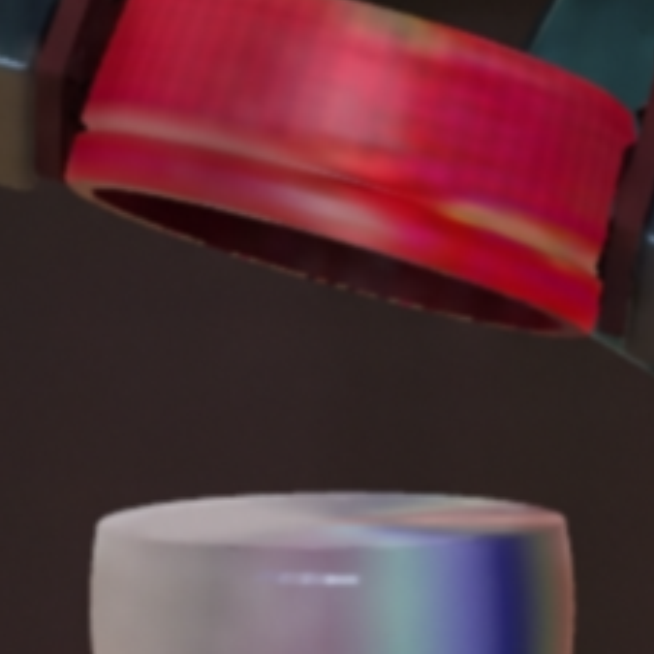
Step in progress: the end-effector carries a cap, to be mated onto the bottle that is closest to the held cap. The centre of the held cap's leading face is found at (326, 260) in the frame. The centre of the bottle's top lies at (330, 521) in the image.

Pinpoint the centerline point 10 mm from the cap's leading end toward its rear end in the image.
(364, 132)
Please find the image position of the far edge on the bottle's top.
(330, 492)
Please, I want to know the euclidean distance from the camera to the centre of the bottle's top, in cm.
48.4 cm
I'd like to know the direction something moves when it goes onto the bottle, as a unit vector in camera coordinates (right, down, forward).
[0.01, 0.99, 0.11]
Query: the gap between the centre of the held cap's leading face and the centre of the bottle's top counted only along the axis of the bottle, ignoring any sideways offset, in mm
20
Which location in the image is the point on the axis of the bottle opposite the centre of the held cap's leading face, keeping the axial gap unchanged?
(328, 254)
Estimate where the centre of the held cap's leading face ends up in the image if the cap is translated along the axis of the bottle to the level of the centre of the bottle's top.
(329, 529)
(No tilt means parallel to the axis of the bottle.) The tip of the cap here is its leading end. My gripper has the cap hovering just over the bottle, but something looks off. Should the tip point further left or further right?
Further right.
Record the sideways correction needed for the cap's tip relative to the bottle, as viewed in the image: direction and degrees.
Right, 17°
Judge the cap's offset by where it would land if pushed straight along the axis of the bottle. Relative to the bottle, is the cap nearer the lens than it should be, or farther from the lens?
Nearer
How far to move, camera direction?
5 mm away from the camera.
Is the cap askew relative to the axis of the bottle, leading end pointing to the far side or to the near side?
Near side
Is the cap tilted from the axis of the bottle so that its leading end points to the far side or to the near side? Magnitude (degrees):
10° to the near side
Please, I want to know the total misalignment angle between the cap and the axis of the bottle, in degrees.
19
